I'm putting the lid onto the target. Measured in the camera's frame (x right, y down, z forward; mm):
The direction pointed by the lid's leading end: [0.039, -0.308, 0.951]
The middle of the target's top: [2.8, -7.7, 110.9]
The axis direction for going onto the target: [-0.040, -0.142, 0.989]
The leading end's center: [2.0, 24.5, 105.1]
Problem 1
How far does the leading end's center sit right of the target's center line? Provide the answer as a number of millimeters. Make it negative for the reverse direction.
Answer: -1.1
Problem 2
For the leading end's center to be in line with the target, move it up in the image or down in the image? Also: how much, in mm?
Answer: 31.1 mm up
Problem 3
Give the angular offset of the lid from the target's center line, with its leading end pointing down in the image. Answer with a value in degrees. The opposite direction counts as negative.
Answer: -10
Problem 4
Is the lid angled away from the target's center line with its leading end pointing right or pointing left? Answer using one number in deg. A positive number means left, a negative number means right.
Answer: -4
